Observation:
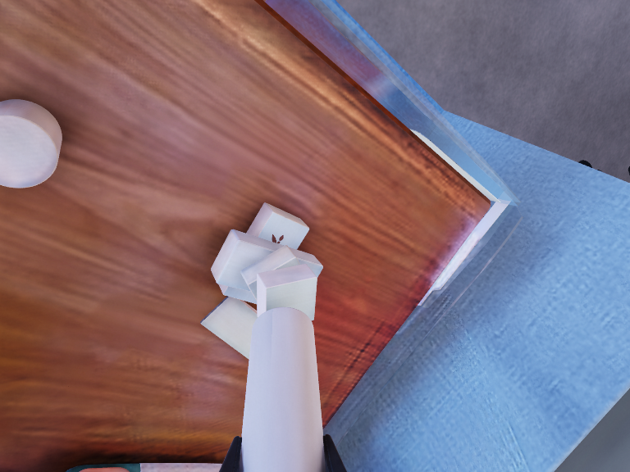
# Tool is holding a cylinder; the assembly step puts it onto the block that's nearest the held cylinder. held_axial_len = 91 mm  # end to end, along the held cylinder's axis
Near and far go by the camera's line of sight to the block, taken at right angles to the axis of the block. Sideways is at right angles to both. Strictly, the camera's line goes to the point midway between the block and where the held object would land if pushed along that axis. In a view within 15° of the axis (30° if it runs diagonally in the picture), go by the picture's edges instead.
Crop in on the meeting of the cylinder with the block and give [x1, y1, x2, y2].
[170, 170, 430, 430]
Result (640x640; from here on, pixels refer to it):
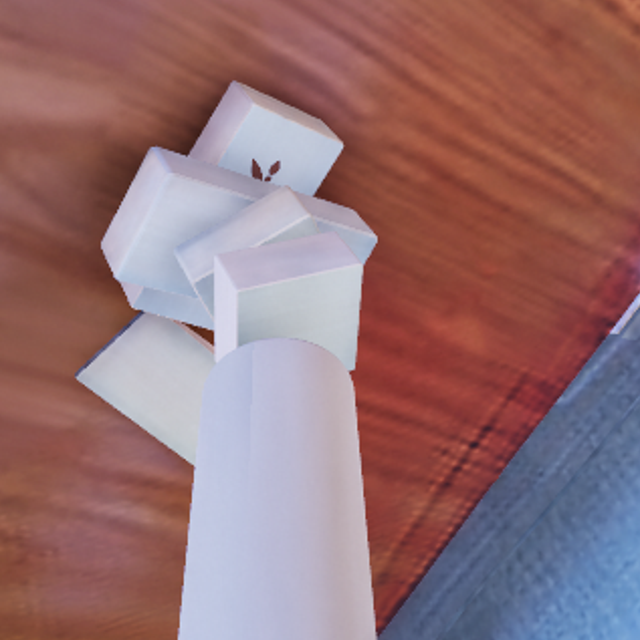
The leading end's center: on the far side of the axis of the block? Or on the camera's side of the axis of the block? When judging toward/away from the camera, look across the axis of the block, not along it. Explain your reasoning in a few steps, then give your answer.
Leading end at (278, 394), block at (299, 333)
Gap along the axis ≈ 16.7 mm
Pushed straight on, it lands at (249, 345)
Its miss has a component of 16.7 px towards the camera
Scale that way ≈ 3.39 px/mm
Offset = 16.7 / 3.39 = 4.9 mm
Final answer: Camera's side
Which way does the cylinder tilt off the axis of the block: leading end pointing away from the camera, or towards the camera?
Away
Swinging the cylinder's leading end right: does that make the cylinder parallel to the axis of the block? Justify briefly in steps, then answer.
Leading end at (278, 394)
50 mm back along its center line: (282, 611)
If it were straight, that would be at (392, 588)
The difference has a component of 104.1 px left
At about 6.41 px/mm, that's 104.1 / 6.41 = 16.2 mm
Its back end leans asin(16.2 / 50) = 19° that way, so its leading end points right
Final answer: No
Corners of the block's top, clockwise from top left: (235, 290), (364, 262), (356, 370), (235, 402)
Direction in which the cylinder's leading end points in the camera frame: [-0.08, -0.49, 0.87]
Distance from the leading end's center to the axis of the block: 11.5 mm
